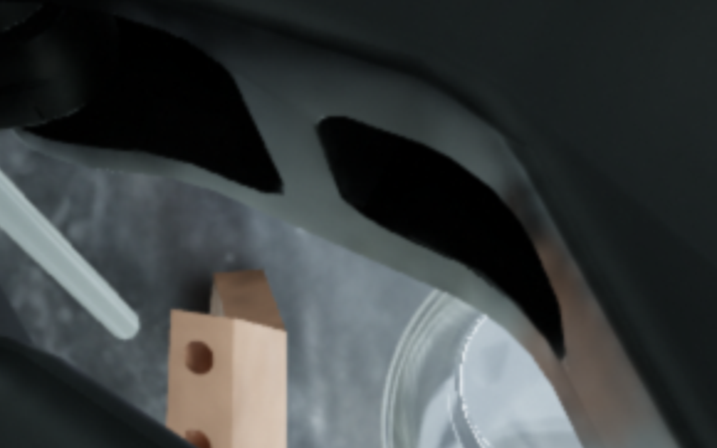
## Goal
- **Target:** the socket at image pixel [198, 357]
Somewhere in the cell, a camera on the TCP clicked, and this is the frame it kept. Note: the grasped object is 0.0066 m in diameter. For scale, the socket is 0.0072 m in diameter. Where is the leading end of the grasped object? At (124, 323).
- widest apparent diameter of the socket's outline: 35 px
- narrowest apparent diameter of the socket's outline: 29 px
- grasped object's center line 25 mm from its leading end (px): (89, 288)
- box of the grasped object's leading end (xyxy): [109, 307, 139, 339]
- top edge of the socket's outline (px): (199, 340)
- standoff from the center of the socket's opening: 27 mm
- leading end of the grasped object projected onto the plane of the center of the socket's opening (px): (174, 334)
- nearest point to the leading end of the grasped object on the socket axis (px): (148, 348)
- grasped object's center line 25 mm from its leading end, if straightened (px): (69, 311)
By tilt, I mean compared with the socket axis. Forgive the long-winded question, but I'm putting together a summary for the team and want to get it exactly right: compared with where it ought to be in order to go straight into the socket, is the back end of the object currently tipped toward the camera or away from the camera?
Toward
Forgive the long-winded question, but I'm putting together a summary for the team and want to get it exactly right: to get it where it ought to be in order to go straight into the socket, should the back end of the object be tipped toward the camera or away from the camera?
Away
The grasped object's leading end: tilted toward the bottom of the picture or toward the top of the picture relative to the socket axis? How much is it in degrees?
12 degrees down
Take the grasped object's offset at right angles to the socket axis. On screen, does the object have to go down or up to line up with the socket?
Down
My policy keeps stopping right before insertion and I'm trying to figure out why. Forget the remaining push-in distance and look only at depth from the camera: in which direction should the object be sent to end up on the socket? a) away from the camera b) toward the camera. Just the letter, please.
b
